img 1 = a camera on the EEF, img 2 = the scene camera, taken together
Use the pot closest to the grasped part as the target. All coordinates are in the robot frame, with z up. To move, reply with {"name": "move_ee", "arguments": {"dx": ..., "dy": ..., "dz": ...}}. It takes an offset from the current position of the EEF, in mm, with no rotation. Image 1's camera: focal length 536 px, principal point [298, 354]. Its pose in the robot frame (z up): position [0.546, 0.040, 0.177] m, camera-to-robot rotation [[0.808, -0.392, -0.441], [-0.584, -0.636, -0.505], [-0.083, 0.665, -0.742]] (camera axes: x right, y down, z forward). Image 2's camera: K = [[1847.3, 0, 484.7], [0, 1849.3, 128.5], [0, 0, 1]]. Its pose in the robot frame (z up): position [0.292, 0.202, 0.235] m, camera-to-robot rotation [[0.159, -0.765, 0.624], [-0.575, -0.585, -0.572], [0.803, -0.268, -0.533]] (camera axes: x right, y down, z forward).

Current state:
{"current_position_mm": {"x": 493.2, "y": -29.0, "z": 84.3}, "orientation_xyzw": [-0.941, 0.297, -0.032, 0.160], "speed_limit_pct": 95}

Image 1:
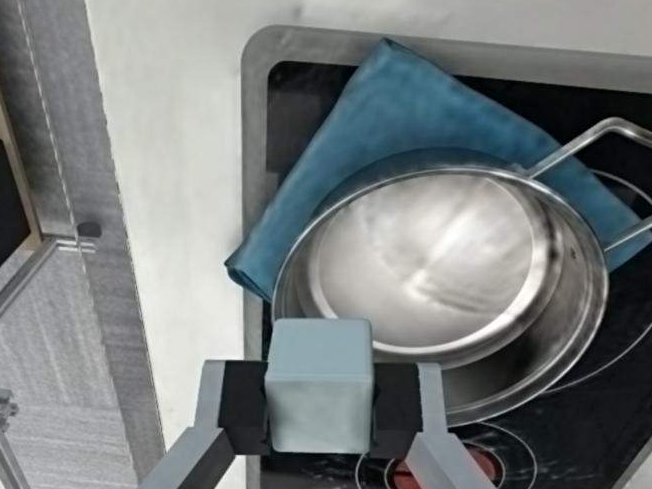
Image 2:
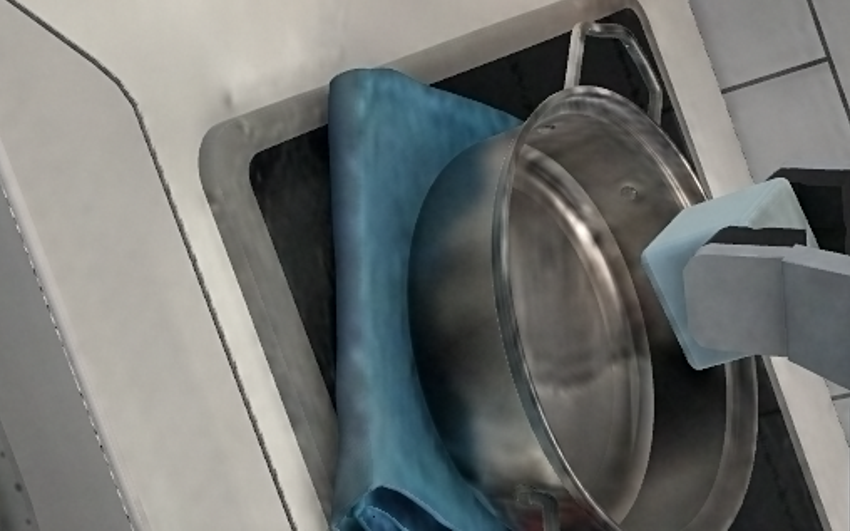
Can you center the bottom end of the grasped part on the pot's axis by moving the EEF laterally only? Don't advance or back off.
{"name": "move_ee", "arguments": {"dx": 19.4, "dy": -28.0, "dz": 0.0}}
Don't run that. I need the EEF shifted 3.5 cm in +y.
{"name": "move_ee", "arguments": {"dx": 0.0, "dy": 35.0, "dz": 0.0}}
